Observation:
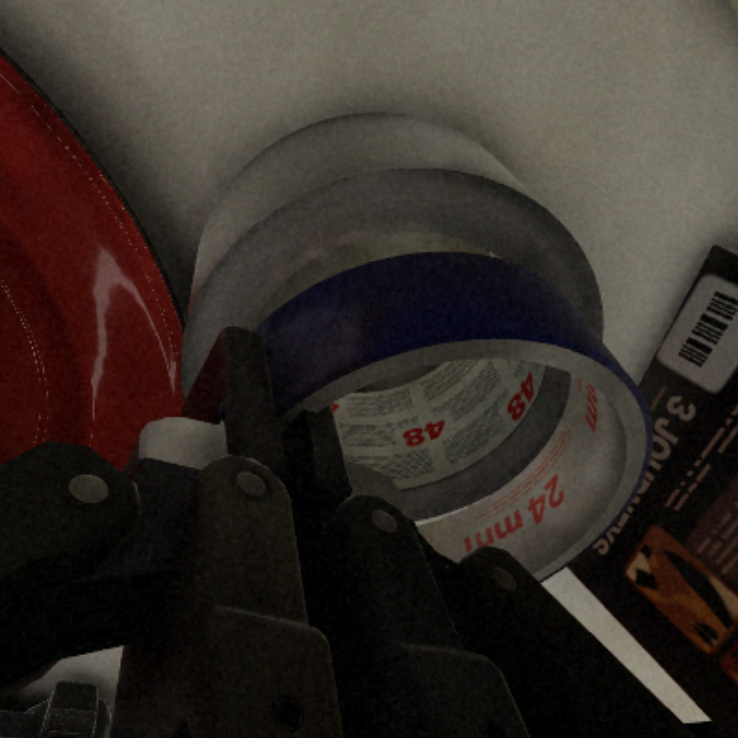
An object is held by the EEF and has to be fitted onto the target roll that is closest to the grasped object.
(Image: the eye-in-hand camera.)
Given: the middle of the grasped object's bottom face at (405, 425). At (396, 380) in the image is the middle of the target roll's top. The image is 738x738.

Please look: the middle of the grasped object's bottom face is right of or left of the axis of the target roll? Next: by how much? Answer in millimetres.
1.0 mm left

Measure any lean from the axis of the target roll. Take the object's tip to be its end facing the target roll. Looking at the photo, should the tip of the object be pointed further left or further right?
It should be pointed further right.

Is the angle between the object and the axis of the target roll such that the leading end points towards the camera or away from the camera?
Towards

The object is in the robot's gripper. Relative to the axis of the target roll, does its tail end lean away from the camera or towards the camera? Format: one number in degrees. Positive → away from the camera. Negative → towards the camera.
7

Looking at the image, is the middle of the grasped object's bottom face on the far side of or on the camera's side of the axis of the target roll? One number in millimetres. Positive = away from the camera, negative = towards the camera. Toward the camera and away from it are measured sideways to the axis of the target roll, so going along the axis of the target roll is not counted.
0.1

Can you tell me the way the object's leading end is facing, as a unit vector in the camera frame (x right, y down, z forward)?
[-0.17, -0.66, 0.74]

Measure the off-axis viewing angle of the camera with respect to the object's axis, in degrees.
47

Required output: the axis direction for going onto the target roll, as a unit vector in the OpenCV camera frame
[-0.10, -0.58, 0.81]

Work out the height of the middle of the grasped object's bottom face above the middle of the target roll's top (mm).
17.2

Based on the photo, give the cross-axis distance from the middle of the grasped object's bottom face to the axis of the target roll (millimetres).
1.0
